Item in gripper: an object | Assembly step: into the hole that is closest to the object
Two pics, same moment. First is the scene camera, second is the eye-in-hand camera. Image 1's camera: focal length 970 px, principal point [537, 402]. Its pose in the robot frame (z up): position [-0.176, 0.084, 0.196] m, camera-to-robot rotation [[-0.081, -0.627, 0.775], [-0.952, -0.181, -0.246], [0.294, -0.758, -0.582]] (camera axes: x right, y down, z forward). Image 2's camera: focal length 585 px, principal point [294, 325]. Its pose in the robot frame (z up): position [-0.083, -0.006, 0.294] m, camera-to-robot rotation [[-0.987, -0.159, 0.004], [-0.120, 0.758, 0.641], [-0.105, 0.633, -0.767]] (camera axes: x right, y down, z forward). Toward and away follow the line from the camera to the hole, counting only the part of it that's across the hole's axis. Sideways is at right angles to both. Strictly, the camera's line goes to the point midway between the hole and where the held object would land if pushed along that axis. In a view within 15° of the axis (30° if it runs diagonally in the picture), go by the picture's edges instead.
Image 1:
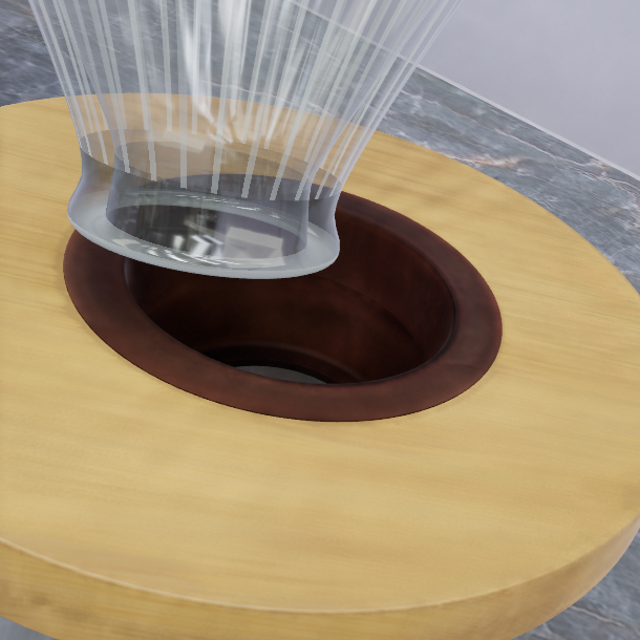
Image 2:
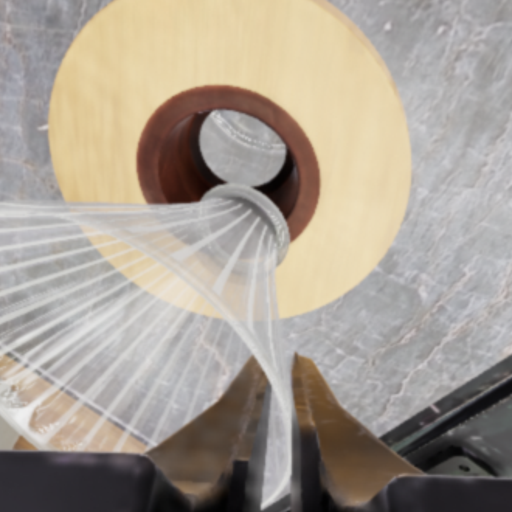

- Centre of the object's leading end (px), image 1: [208, 237]
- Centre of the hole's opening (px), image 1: [299, 279]
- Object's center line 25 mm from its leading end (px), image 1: [229, 39]
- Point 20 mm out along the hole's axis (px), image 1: [321, 155]
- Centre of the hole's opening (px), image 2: [227, 181]
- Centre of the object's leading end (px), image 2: [243, 229]
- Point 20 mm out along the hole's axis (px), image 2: [214, 209]
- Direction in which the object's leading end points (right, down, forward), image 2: [0.35, -0.60, 0.72]
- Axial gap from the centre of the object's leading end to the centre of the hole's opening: 8.5 mm
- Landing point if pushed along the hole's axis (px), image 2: [247, 216]
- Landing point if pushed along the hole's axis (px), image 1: [202, 290]

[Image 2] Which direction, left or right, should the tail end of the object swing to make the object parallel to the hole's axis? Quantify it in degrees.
Right, 13 degrees

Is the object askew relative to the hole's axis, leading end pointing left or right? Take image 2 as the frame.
Right

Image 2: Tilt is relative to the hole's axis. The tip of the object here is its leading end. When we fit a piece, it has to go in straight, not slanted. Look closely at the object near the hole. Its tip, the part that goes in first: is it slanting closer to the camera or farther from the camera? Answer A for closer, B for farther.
A

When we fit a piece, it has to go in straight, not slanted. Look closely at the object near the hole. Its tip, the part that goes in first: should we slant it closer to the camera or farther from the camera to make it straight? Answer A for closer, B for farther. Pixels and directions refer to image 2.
B

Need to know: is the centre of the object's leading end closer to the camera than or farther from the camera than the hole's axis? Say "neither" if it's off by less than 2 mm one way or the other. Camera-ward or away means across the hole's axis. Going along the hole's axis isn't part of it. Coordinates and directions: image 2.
Farther

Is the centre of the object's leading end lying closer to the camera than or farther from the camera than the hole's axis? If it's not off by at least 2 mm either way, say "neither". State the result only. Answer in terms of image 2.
Farther

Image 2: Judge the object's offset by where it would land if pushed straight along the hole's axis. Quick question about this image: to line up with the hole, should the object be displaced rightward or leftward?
It should be displaced leftward.

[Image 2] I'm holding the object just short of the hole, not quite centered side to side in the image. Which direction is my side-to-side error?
Rightward.

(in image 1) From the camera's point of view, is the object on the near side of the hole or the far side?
The near side.

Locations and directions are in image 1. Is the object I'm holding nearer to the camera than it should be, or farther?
It's nearer than it should be.
